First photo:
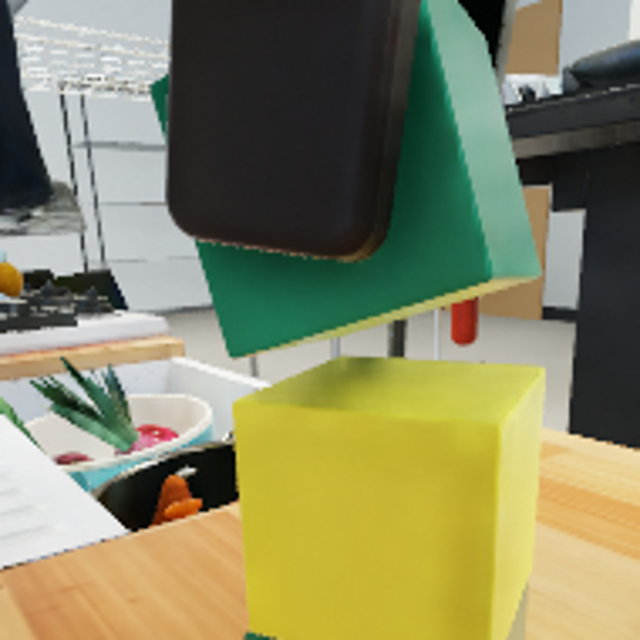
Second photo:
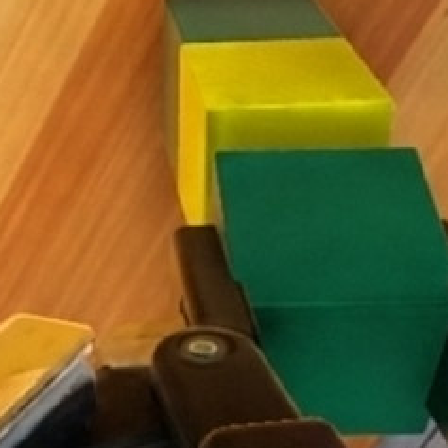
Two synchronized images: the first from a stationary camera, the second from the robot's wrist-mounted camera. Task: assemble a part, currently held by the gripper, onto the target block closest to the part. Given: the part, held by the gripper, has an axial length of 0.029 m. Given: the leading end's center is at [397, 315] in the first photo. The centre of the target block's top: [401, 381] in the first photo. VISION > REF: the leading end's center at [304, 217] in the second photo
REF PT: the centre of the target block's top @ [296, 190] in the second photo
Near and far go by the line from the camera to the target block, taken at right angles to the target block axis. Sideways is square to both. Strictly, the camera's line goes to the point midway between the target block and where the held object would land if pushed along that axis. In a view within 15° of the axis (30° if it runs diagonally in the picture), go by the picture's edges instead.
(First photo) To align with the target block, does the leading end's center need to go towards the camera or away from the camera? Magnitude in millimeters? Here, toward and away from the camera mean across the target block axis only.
0.7 mm towards
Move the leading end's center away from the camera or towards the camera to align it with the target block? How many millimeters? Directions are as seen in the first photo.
0.7 mm towards
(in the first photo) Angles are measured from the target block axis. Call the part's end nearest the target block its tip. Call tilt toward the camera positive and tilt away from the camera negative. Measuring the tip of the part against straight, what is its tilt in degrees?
+9°
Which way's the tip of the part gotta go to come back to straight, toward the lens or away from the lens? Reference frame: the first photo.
Away
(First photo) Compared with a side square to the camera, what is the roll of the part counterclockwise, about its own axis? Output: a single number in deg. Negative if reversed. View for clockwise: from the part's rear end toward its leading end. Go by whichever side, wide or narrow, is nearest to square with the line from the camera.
-20
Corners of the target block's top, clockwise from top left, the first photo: [227, 400], [339, 353], [547, 364], [501, 425]
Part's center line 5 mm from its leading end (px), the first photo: [386, 273]
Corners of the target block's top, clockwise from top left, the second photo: [206, 109], [397, 100], [380, 266], [201, 276]
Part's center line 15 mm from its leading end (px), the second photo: [320, 293]
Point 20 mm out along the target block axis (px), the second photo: [329, 255]
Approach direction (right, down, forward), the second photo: [-0.07, -0.42, 0.90]
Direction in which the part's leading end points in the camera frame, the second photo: [-0.02, -0.67, 0.74]
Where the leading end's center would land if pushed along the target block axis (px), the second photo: [292, 194]
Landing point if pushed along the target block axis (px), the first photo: [397, 379]
